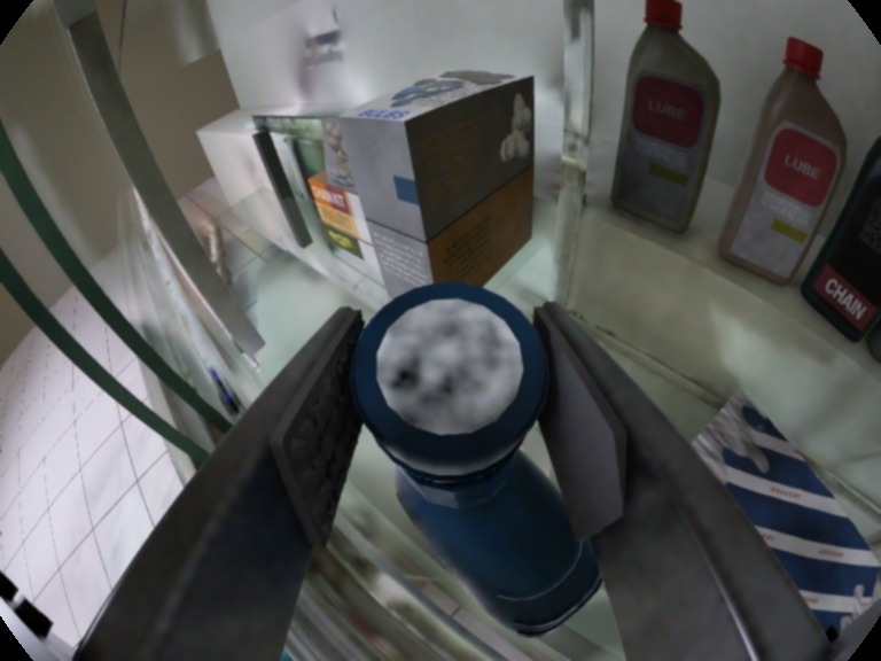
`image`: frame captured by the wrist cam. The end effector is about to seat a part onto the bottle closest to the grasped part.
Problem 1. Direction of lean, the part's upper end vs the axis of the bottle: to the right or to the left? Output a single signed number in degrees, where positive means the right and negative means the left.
3
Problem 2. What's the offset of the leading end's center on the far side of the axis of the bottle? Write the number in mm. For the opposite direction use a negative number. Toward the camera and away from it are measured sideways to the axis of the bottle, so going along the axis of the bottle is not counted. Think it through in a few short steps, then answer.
Leading end at x=449, y=399, bottle at x=452, y=427
Gap along the axis ≈ 9.7 mm
Pushed straight on, it lands at x=453, y=416
Its miss has a component of 10.4 px further from the camera
Scale that way ≈ 3.27 px/mm
Offset = 10.4 / 3.27 = 3.2 mm
Final answer: 3.2
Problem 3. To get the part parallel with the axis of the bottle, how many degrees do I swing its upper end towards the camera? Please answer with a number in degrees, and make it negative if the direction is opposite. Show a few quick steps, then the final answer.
Leading end at x=449, y=399
20 mm back along its center line: x=449, y=371
If it were straight, that would be at x=440, y=352
The difference has a component of 18.6 px nearer to the camera
At about 3.98 px/mm, that's 18.6 / 3.98 = 4.7 mm
Its upper end leans asin(4.7 / 20) = 14° that way, so its leading end points further from the camera
Final answer: -14
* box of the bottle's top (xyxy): [388, 372, 519, 490]
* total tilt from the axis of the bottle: 14 deg
